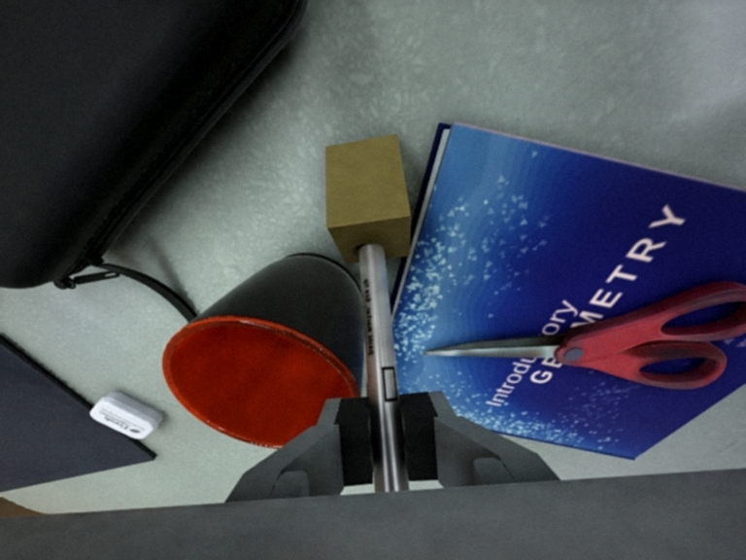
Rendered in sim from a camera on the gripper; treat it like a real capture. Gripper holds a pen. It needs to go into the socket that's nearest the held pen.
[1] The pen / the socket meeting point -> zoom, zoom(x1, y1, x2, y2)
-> zoom(300, 200, 440, 340)
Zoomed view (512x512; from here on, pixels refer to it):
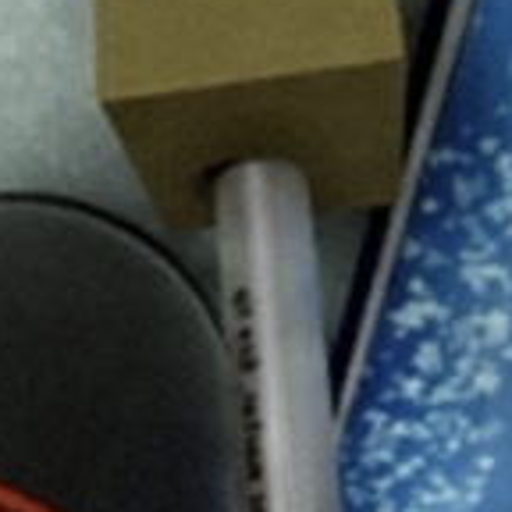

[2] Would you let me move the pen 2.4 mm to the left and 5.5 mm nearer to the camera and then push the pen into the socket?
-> Not yet. That move goes the wrong way. Move the pen 2.4 mm to the left and 5.5 mm further from the camera. Then guide it straight in.
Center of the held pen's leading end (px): [260, 178]
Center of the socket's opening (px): [241, 184]
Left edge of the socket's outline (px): [192, 188]
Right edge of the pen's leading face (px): [306, 174]
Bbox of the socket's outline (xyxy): [192, 158, 289, 207]
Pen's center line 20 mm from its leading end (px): [274, 336]
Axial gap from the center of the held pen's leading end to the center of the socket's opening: 2.5 mm
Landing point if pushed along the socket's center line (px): [259, 159]
